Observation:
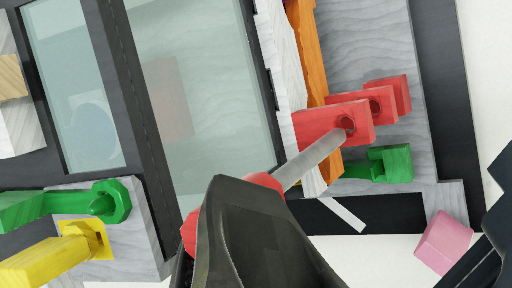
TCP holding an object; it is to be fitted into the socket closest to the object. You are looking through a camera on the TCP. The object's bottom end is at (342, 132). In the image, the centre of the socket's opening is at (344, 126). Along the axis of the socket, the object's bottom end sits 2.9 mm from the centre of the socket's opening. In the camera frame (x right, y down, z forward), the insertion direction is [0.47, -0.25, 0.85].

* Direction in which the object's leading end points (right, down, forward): [0.46, -0.27, 0.85]
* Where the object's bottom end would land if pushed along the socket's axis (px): (344, 131)
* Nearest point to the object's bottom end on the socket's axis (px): (342, 127)
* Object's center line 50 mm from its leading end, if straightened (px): (299, 163)
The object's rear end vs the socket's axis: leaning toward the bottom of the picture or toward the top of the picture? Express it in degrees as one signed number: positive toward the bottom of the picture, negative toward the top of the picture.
+0.7
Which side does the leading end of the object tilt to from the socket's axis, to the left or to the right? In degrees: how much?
Left, 1.0°
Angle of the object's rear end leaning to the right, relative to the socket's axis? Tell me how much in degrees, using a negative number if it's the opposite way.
+1.0
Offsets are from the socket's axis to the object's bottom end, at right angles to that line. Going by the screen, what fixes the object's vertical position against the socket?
Bring it higher
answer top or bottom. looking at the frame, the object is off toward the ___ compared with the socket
bottom
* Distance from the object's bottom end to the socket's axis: 2.5 mm
